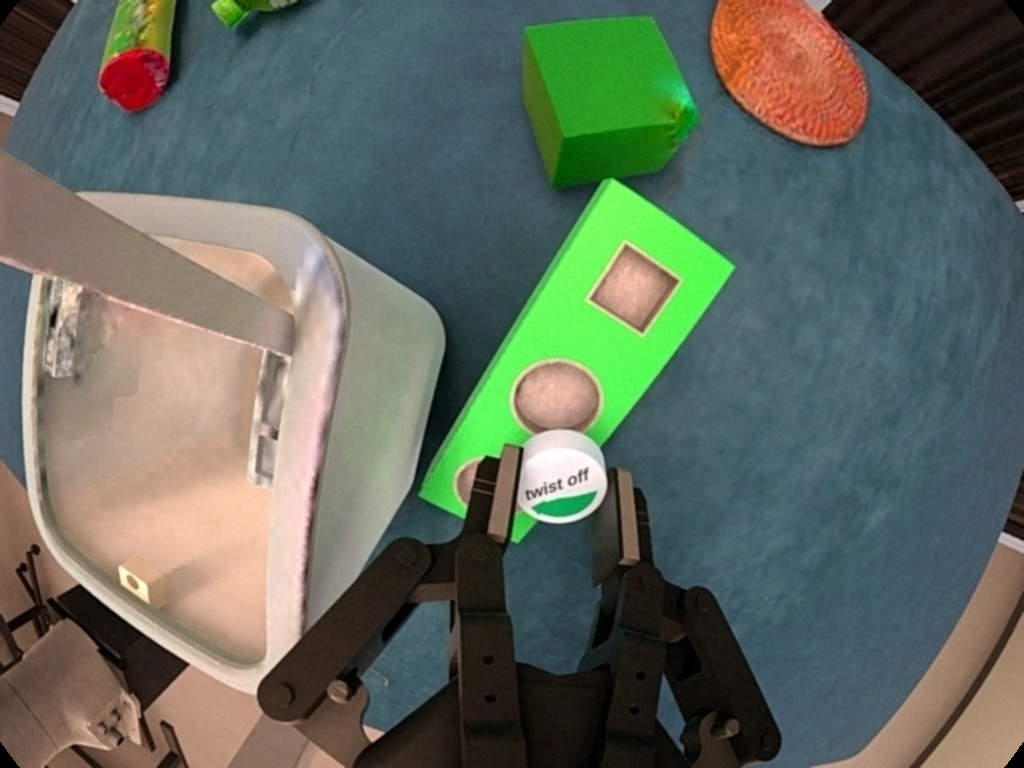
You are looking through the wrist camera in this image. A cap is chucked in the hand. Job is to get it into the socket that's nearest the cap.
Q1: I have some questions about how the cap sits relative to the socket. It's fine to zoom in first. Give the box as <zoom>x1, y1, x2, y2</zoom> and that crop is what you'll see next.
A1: <zoom>460, 310, 680, 530</zoom>
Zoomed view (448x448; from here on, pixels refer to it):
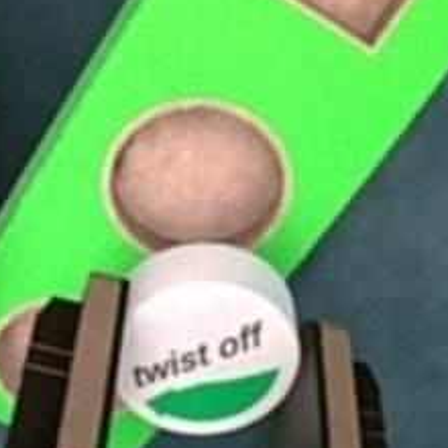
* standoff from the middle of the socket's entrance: 26.8 mm
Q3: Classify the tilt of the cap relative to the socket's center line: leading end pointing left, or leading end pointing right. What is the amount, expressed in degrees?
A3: left, 3°
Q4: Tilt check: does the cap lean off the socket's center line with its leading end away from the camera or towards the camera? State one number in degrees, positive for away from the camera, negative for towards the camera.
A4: +2
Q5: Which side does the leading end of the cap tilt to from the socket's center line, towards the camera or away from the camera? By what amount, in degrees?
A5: away, 2°
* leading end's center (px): (201, 323)
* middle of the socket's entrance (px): (196, 187)
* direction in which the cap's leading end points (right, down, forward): [0.05, -0.40, 0.92]
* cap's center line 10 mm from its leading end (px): (204, 356)
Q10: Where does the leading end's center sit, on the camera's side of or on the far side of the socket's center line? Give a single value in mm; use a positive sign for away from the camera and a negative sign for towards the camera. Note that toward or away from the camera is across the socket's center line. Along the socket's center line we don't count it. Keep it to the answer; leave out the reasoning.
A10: +13.1
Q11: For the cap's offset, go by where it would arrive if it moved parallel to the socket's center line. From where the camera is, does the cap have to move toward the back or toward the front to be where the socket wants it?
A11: front
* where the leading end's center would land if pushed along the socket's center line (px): (201, 244)
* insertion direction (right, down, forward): [0.09, -0.43, 0.90]
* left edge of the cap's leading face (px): (109, 325)
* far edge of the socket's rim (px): (197, 261)
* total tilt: 3°
